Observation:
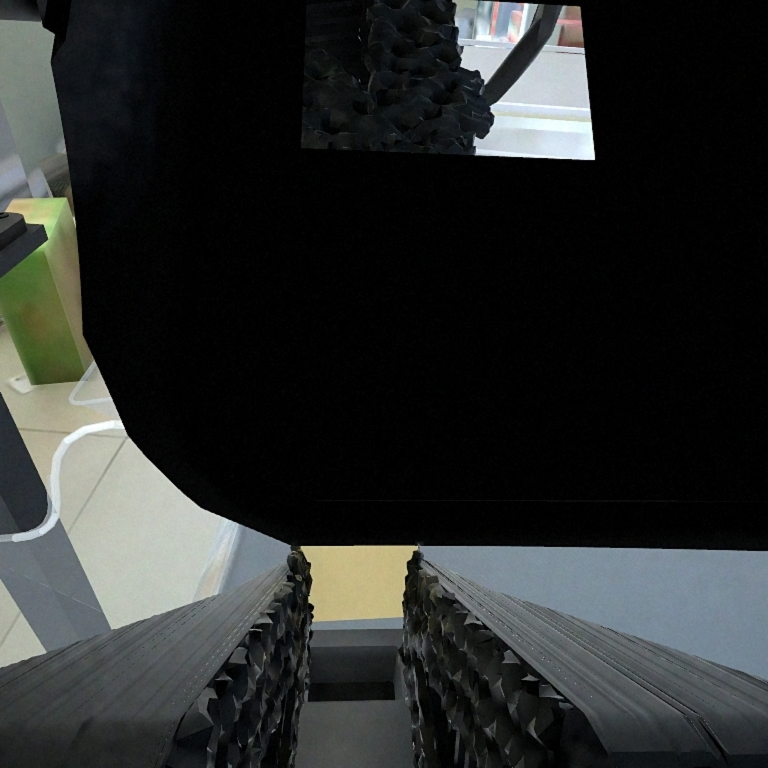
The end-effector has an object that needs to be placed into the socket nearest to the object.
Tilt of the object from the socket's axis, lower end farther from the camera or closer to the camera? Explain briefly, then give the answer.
If it were straight, the object would be seen about 31° from end-on
It's seen about 38° from end-on
Its top leans 38 - 31 = 7° farther from the camera, so its lower end points closer to the camera
=> Closer
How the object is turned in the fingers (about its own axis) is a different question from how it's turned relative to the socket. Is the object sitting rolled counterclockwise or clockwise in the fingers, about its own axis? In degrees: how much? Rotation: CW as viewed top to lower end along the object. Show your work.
Across its lower end, its midline runs from (302, 600) to (407, 595)
Square in the fingers, that would run from (302, 598) to (407, 597)
So it's rolled about 3° counterclockwise
=> Counterclockwise, 3°
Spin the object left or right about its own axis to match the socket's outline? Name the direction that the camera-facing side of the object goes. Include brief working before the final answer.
Across its lower end, its midline runs from (302, 600) to (407, 595)
Matched to the socket, that would run from (302, 598) to (407, 597)
So it's rolled about 2° right
=> Left
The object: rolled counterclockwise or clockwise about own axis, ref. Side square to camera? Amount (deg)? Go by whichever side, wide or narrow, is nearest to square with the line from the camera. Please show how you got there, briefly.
Across its lower end, its midline runs from (302, 600) to (407, 595)
Square to the camera, that would run from (302, 597) to (407, 598)
So it's rolled about 5° counterclockwise
=> Counterclockwise, 5°
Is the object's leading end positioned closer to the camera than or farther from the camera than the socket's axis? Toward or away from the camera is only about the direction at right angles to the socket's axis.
Closer
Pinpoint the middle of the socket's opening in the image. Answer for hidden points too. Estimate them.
(353, 672)
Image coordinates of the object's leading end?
(355, 598)
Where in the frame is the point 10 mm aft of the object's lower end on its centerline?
(356, 563)
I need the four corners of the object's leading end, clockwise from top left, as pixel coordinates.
(303, 578), (403, 574), (410, 618), (301, 624)
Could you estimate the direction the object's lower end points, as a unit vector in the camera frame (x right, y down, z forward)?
[-0.05, 0.86, 0.51]
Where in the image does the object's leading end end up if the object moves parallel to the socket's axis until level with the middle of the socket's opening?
(352, 679)
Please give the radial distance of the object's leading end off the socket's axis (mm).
1.5 mm
